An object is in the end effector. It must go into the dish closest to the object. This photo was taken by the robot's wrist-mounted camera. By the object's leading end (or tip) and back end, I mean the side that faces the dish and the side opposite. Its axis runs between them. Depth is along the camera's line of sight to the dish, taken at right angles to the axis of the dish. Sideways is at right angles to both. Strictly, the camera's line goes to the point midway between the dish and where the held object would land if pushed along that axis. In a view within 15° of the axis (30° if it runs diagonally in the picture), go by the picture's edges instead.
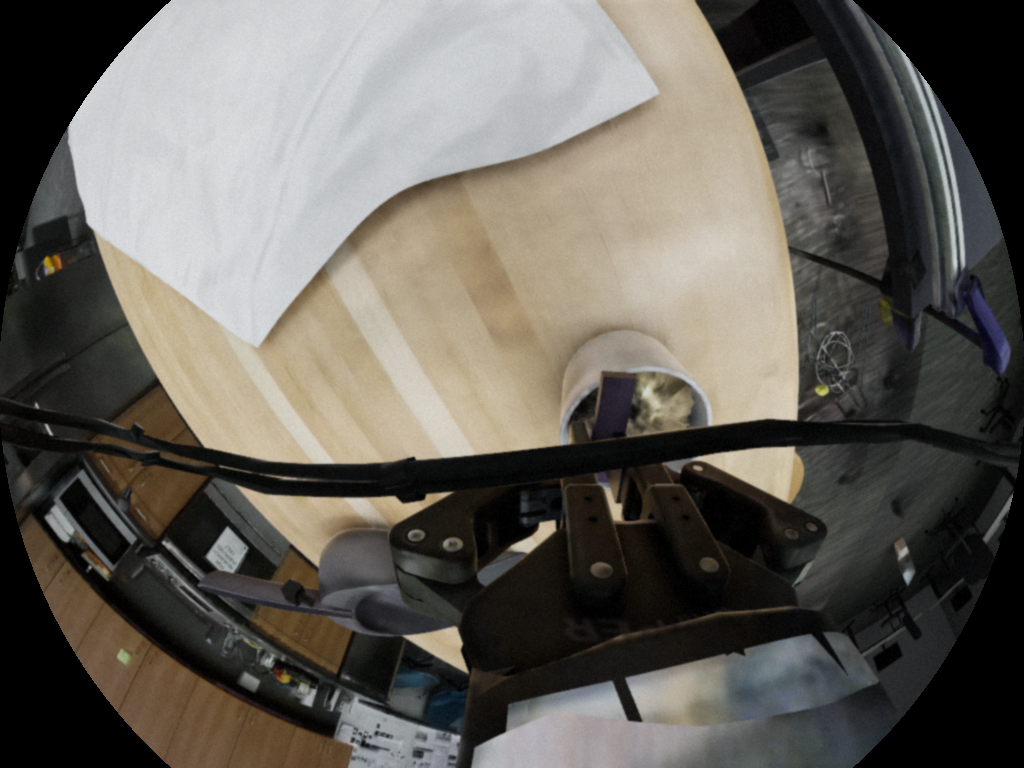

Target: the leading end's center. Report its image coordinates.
(607, 426)
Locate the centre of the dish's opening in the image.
(638, 438)
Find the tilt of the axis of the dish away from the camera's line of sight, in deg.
40.6 deg
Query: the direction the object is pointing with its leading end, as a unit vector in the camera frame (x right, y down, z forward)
[0.09, -0.37, 0.93]
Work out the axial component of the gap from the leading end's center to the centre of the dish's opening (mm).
13 mm
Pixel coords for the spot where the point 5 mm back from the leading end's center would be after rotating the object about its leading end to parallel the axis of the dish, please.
(609, 433)
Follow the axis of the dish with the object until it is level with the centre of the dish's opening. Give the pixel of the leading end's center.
(604, 411)
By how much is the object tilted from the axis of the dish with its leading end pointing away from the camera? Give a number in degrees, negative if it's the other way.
7.4
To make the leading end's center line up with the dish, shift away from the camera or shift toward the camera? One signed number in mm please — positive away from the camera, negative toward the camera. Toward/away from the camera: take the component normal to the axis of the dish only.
23
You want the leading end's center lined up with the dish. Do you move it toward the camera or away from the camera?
Away
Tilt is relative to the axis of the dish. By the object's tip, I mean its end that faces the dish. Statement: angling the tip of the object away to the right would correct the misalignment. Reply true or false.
true
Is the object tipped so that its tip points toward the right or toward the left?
Its tip points toward the left.
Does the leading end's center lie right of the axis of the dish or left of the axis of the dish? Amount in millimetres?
Left, 13 mm
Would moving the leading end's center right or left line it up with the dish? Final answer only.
Right
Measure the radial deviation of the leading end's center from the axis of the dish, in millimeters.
27 mm
